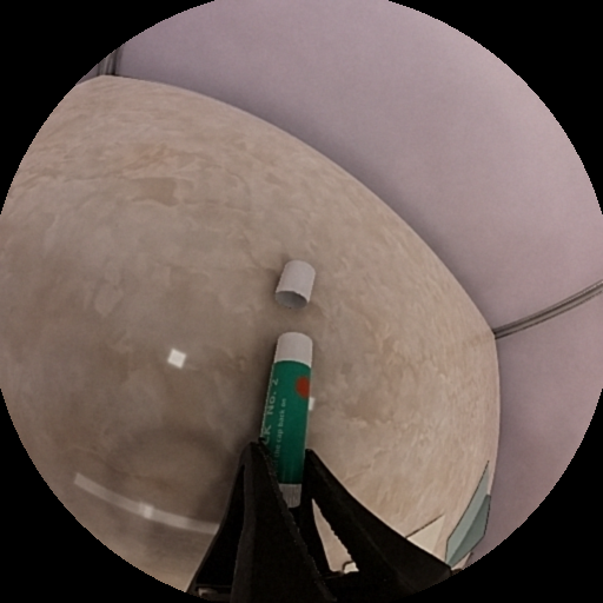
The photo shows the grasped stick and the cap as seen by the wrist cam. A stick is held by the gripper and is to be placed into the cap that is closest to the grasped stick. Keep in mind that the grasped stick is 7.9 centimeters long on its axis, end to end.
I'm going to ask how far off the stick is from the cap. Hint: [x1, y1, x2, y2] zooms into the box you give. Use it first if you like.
[190, 270, 400, 480]
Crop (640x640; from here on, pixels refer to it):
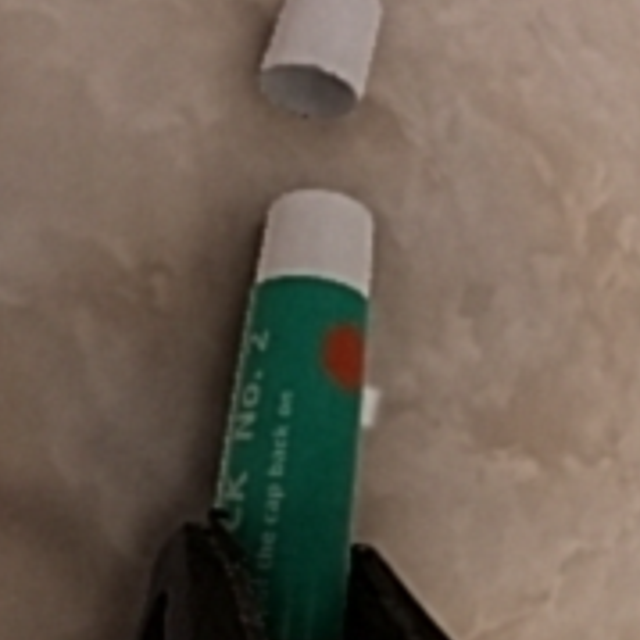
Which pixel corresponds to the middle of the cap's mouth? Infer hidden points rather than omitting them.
(308, 92)
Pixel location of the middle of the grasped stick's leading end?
(321, 218)
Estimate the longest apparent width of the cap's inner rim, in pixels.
100 px
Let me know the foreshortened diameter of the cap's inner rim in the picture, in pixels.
50 px
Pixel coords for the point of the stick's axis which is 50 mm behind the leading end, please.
(284, 514)
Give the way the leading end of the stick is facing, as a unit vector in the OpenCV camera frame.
[0.09, -0.73, 0.67]
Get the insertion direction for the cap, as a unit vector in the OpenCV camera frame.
[0.22, -0.84, 0.50]
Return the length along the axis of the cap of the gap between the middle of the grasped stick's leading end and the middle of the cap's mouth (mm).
22.3 mm
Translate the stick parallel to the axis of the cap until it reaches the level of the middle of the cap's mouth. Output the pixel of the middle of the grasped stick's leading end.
(349, 108)
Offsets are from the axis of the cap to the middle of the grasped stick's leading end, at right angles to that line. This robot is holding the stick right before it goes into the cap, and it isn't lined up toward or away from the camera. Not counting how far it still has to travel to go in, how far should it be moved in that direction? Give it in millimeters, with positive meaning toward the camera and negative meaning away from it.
+2.0 mm
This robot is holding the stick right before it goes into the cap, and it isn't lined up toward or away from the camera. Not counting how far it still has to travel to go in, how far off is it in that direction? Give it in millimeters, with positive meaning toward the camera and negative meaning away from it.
-2.0 mm
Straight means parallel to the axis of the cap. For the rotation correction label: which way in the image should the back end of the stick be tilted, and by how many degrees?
Left, 6°
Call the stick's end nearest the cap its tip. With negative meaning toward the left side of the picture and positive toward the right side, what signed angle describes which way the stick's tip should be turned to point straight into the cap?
+6°
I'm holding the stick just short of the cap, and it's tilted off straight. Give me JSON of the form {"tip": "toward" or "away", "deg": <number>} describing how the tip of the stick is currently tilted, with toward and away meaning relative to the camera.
{"tip": "away", "deg": 13}
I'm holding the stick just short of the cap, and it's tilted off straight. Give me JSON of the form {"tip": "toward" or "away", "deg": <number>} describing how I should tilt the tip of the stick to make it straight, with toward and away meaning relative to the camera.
{"tip": "toward", "deg": 13}
